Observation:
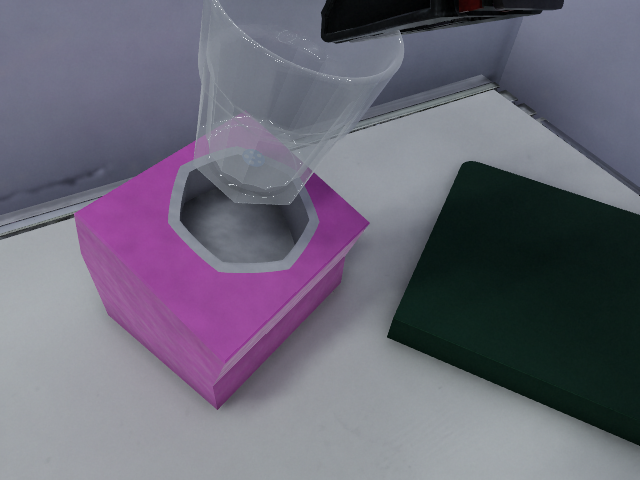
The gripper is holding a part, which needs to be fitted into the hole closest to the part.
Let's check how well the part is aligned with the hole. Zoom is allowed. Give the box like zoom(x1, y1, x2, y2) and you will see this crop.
zoom(90, 0, 480, 390)
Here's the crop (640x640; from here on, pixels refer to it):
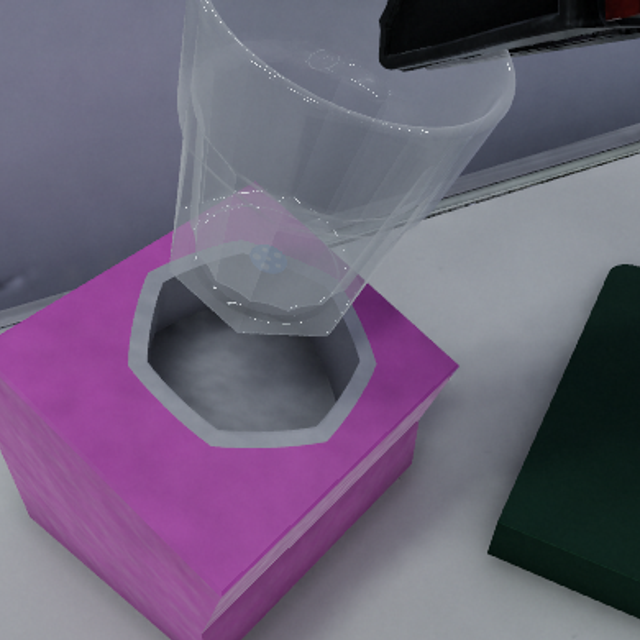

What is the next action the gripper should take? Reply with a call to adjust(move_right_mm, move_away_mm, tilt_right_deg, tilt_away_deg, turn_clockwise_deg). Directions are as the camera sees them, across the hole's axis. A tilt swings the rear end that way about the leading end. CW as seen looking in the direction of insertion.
adjust(4.5, -10.5, -2, -6, 0)
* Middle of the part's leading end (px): (267, 261)
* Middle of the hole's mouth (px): (255, 340)
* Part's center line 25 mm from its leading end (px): (288, 207)
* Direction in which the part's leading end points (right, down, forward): [-0.36, 0.55, 0.76]
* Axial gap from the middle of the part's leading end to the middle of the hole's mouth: 29.8 mm
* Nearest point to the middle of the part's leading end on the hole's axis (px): (272, 290)
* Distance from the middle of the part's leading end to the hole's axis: 11.5 mm
